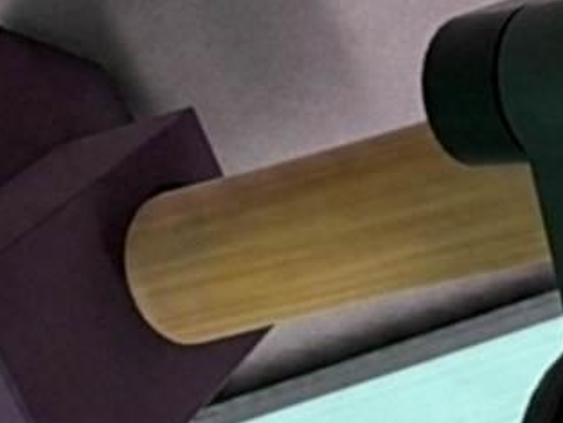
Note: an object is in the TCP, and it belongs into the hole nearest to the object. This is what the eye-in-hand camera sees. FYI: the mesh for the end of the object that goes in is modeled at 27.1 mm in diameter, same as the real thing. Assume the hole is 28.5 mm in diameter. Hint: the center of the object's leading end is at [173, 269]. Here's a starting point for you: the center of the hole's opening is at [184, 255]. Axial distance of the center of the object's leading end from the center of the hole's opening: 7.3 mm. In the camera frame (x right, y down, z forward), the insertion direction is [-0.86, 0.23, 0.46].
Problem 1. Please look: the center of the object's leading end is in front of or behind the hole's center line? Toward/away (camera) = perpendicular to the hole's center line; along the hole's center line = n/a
In front

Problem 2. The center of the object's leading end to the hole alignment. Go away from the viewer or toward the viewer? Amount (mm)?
Away, 14 mm

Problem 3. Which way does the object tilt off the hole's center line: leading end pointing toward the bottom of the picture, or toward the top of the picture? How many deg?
Down, 1 deg

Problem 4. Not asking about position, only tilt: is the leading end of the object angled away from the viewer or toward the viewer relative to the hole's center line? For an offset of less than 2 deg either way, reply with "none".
Away

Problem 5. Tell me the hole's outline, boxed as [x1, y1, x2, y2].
[135, 181, 230, 330]

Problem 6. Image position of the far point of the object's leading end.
[219, 258]

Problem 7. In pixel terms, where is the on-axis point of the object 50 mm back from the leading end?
[406, 209]

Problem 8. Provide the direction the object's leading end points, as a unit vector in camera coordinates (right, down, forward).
[-0.83, 0.25, 0.50]

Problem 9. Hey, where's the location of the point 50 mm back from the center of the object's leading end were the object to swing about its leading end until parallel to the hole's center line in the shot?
[416, 214]

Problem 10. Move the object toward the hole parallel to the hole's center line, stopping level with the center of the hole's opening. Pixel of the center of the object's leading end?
[141, 277]
